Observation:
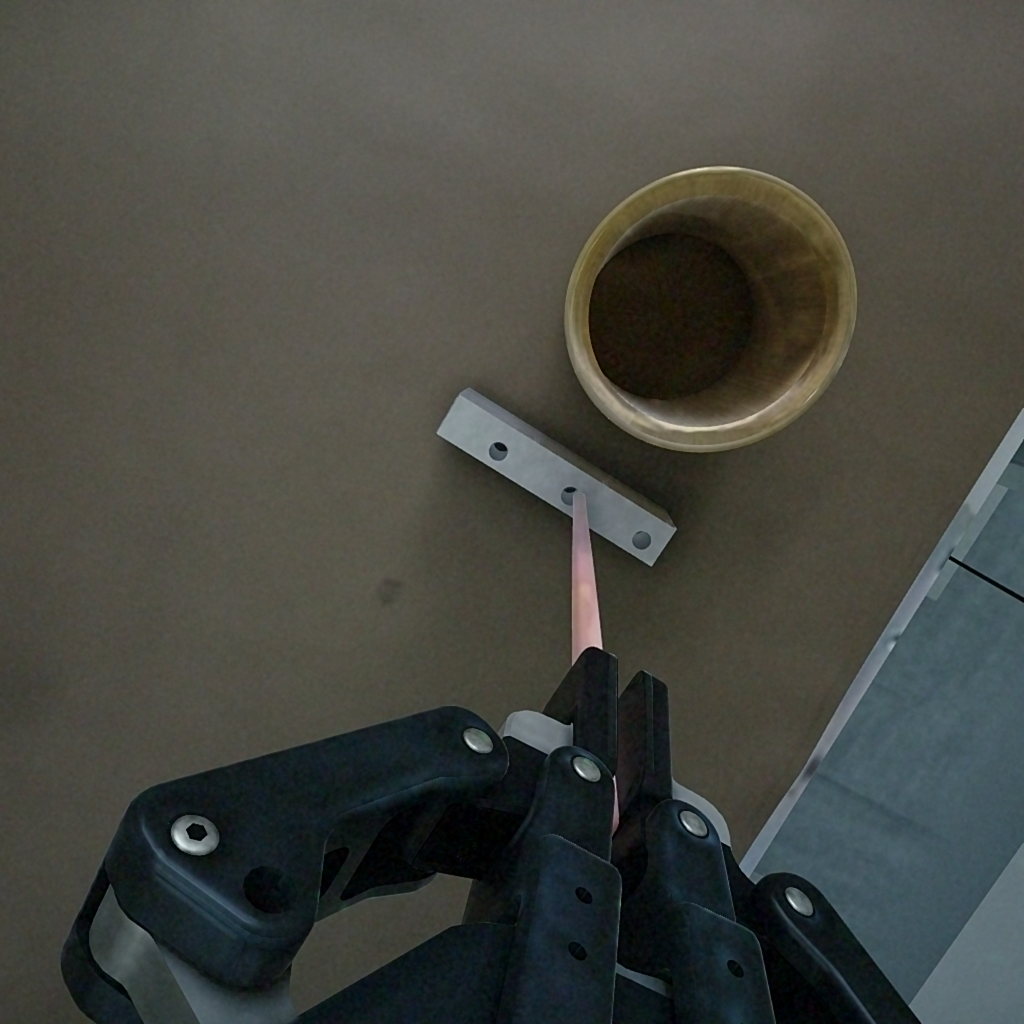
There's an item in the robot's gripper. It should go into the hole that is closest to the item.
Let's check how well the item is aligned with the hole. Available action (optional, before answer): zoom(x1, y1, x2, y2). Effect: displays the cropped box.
zoom(530, 430, 630, 530)
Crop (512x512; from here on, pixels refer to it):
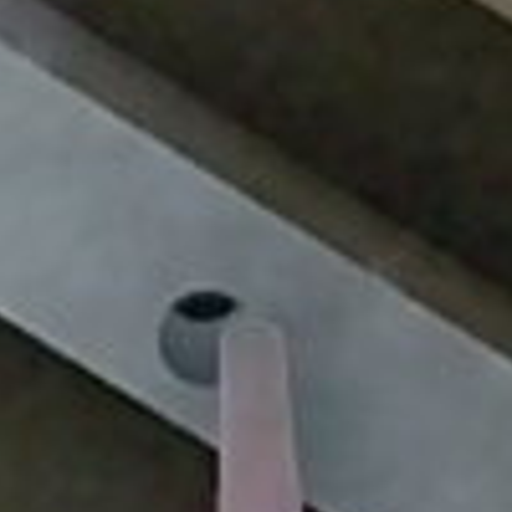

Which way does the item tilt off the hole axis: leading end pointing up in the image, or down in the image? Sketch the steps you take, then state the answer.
Leading end at [250, 340]
30 mm back along its center line: [256, 444]
If it were straight, that would be at [258, 413]
The difference has a component of 31.1 px down in the image
At about 13.93 px/mm, that's 31.1 / 13.93 = 2.2 mm
Its rear end leans asin(2.2 / 30) = 4° that way, so its leading end points up in the image
Answer: up

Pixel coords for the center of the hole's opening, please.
[206, 338]

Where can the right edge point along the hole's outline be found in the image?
[256, 339]

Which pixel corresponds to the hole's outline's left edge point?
[157, 338]

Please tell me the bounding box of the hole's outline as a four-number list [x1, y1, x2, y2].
[157, 290, 255, 387]

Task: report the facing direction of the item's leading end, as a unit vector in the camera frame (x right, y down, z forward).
[0.05, -0.26, 0.96]

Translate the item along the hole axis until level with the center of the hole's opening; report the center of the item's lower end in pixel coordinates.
[250, 337]
